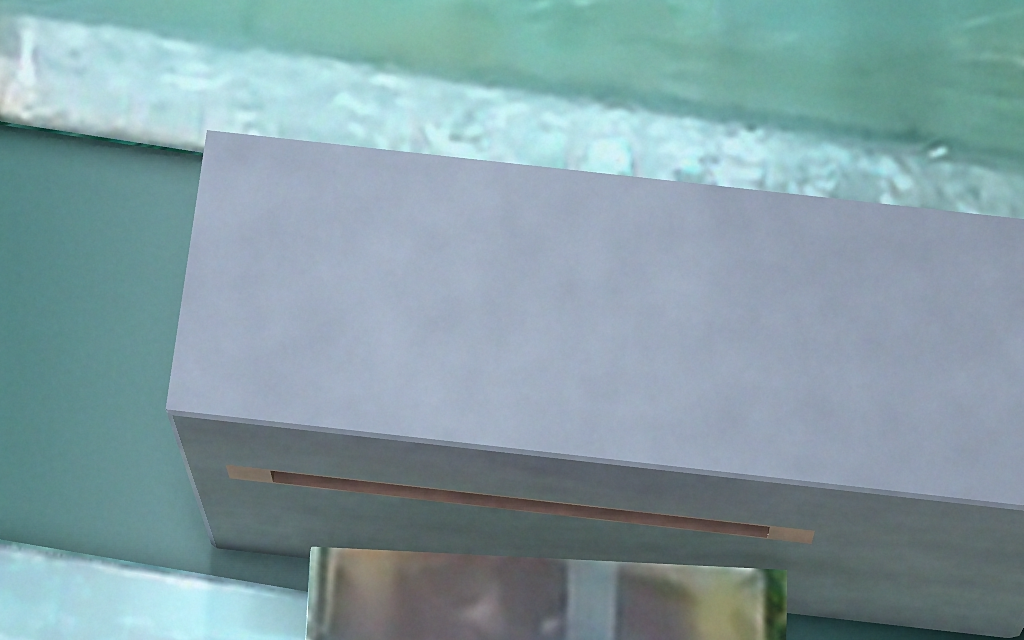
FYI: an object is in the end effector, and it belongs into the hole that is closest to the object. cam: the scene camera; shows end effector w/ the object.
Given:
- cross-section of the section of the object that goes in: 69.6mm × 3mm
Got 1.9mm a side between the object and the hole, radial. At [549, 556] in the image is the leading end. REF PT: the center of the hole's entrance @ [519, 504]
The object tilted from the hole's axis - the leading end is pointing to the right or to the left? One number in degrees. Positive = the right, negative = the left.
-4

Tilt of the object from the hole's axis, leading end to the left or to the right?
left
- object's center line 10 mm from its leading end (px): [547, 623]

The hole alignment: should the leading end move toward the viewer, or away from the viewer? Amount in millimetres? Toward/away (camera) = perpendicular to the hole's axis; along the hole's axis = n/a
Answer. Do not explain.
away, 2.4 mm

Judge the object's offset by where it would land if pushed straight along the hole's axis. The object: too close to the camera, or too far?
Too close

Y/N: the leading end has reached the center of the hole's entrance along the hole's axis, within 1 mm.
no

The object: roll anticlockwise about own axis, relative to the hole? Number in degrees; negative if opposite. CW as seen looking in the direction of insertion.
-7

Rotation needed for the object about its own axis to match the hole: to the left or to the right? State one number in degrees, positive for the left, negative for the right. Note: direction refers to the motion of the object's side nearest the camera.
+7
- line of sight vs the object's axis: 74°
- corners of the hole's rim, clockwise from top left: [270, 470], [769, 526], [767, 537], [273, 482]
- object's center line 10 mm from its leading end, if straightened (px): [541, 623]
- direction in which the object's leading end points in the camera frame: [0.04, -0.94, 0.34]
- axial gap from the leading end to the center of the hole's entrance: 7.9 mm
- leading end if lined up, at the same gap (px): [513, 556]
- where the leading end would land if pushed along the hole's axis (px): [555, 504]

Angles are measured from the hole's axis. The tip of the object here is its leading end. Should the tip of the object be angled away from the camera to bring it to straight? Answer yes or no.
no

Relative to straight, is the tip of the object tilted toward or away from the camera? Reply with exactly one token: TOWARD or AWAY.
AWAY
